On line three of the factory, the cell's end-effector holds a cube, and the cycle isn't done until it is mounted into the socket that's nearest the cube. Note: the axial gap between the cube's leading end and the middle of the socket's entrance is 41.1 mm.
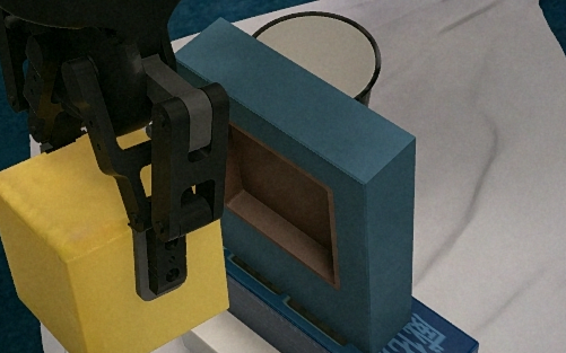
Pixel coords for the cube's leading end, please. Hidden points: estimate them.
(178, 211)

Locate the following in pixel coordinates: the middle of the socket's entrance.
(271, 198)

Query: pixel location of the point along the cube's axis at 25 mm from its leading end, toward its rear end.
(131, 235)

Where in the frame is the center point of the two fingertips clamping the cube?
(114, 245)

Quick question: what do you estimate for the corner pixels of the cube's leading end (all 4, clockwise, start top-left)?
(125, 113), (217, 184), (231, 308), (145, 233)

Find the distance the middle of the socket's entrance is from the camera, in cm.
48.9 cm

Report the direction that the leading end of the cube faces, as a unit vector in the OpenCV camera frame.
[0.79, -0.43, 0.44]

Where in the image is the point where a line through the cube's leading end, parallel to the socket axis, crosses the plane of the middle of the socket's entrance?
(242, 156)

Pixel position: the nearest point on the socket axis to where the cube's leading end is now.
(209, 253)

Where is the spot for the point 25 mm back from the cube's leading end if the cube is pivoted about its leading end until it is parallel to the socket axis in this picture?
(137, 246)

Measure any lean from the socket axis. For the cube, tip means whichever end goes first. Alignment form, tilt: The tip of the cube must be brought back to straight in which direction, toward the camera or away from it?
The tip must be brought back 5° toward the camera.

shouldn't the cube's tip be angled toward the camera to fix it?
yes

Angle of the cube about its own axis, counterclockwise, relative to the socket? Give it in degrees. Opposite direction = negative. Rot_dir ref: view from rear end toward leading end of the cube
9

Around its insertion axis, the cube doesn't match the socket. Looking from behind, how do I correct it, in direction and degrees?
Clockwise by 9°

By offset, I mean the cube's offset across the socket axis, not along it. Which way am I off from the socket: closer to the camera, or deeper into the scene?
Closer to the camera.

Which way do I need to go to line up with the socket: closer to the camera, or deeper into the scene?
Deeper into the scene.

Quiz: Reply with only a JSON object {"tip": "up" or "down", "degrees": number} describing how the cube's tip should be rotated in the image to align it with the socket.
{"tip": "up", "degrees": 12}

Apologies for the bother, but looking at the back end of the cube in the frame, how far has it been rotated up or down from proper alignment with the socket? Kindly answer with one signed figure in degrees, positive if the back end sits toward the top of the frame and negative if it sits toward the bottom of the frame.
+12°

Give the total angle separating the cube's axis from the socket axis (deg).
13°
